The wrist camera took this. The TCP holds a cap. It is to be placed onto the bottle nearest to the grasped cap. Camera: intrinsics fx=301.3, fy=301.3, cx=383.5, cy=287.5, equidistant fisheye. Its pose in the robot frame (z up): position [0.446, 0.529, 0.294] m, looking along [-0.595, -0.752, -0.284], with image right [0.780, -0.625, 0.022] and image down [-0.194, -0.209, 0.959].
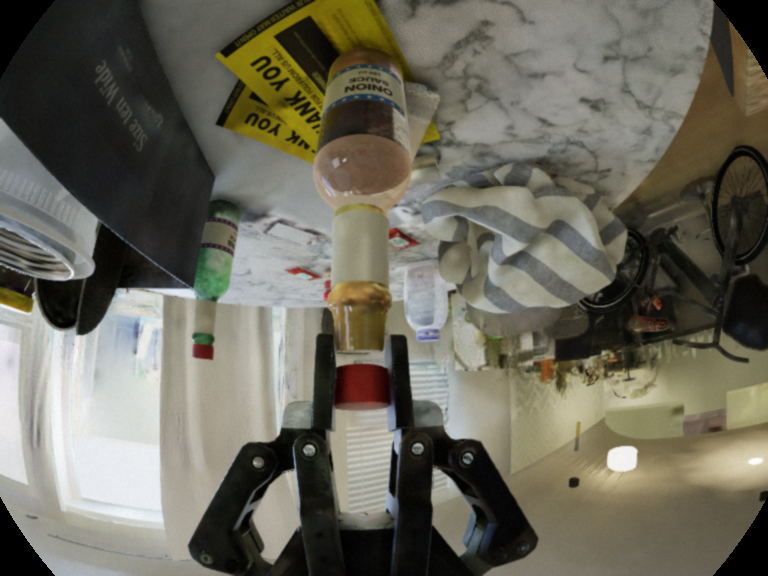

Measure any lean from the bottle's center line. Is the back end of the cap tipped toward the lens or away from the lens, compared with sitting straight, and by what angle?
Toward the lens, 15°

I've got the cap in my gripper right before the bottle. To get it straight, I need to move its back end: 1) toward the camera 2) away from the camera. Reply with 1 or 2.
2

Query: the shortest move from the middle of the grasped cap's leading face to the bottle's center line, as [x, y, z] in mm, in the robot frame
[3.9, 3.9, 0.0]

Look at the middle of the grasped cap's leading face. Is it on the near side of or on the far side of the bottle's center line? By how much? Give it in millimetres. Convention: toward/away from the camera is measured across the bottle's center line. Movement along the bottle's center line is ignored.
Unclear from this view: somewhere between 9 mm to the near side and 12 mm to the far side. I'd look again from closer, or from another side.

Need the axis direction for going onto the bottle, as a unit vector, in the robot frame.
[0.00, 0.00, -1.00]

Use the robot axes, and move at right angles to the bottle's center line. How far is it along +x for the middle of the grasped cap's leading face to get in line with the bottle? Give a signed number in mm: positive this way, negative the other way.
4

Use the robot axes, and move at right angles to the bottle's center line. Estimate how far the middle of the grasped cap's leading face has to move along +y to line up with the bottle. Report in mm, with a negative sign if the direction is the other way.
4

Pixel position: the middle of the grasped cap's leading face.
[360, 371]

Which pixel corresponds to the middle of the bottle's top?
[360, 351]

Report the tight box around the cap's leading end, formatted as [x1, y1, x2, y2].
[331, 363, 388, 379]

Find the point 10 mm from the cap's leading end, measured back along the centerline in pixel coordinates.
[360, 395]

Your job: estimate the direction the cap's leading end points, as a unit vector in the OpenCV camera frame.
[-0.05, -0.85, 0.52]

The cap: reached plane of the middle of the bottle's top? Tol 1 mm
no

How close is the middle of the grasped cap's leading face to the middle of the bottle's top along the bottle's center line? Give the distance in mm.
8 mm

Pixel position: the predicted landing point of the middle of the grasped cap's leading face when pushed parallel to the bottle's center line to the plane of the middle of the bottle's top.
[359, 352]

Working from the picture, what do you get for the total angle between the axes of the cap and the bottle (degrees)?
15°
